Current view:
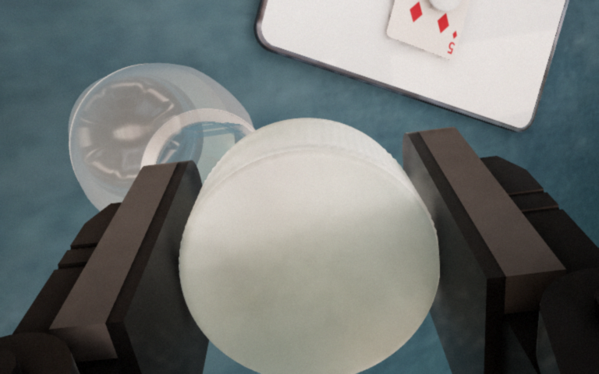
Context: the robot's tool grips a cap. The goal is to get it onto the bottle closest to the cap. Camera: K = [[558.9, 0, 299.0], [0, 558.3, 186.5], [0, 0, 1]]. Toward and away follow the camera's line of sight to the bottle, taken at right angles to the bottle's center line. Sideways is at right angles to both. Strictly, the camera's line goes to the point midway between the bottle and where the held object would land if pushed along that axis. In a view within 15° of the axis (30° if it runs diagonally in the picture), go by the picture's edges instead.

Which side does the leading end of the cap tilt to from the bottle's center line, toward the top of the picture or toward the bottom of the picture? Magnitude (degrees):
up, 19°
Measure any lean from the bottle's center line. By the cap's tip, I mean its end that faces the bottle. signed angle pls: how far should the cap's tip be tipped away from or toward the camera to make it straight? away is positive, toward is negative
-13°
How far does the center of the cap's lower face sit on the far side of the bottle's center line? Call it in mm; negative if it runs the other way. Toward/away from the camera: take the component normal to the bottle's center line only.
2
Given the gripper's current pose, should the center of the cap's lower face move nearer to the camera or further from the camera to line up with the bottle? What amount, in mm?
nearer, 2 mm
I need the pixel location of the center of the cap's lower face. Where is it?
[306, 220]
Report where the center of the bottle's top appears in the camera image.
[227, 185]
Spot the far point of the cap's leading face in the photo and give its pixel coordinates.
[389, 274]
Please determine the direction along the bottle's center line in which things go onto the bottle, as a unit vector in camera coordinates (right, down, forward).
[-0.37, -0.14, 0.92]
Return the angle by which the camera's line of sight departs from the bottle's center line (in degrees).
16°
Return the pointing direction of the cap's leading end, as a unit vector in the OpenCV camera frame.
[-0.01, -0.33, 0.95]
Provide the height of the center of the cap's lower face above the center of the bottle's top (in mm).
39 mm
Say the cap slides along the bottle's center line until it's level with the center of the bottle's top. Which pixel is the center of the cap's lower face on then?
[236, 184]
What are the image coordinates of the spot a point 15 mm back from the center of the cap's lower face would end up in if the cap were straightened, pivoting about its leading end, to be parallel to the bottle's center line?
[353, 245]
